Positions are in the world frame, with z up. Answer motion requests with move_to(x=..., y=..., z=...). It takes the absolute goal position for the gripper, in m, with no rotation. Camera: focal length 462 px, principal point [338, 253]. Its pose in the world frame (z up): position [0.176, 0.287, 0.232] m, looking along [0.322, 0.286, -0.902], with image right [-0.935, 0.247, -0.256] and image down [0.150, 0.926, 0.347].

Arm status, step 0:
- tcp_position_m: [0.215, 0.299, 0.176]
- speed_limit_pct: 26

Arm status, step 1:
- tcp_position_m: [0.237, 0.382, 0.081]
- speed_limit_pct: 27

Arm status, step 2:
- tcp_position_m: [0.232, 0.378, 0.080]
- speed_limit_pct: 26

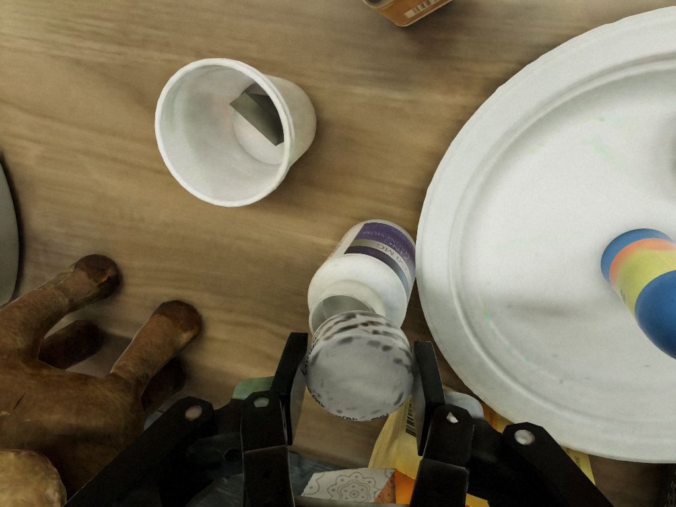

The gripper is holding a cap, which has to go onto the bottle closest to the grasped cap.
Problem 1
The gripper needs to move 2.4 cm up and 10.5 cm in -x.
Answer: move_to(x=0.127, y=0.378, z=0.104)
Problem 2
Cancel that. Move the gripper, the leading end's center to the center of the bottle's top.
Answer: move_to(x=0.240, y=0.373, z=0.068)
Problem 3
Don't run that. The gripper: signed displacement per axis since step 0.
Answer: [0.017, 0.079, -0.096]
